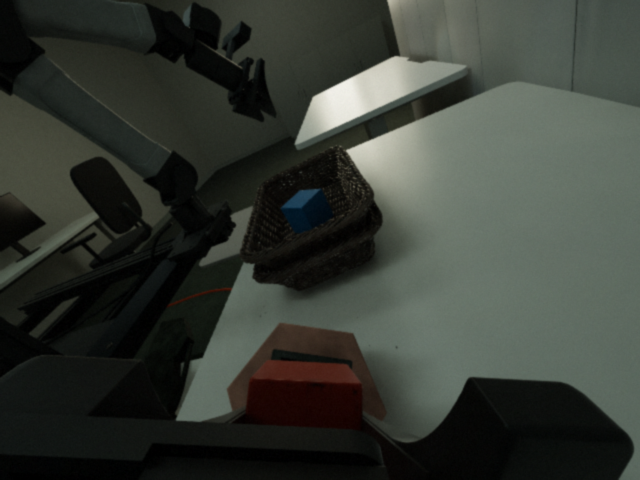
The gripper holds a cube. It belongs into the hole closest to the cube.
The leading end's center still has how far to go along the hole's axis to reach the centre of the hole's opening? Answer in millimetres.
Unclear from nearly end-on: probably 17 to 40 mm. A look from the side would help.

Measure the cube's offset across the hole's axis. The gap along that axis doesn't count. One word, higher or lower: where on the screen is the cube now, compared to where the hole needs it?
higher

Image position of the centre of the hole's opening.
[306, 401]

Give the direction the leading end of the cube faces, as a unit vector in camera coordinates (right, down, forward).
[-0.03, 0.26, 0.96]

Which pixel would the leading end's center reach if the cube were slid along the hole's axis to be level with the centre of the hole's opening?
[305, 397]

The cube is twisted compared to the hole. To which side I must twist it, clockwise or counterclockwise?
Clockwise

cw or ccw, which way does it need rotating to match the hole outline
cw

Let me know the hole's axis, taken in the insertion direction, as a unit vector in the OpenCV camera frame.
[-0.04, 0.36, 0.93]

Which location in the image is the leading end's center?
[304, 407]

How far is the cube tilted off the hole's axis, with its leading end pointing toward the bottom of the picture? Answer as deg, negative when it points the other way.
-5.9

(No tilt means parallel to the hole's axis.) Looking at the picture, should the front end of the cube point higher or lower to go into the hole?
lower

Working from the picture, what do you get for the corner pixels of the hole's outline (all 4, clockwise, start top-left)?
[278, 356], [345, 366], [337, 449], [263, 438]

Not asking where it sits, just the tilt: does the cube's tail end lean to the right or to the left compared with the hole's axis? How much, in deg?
0.1° left

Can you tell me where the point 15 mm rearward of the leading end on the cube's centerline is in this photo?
[304, 417]

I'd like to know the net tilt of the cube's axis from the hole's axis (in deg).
5.9
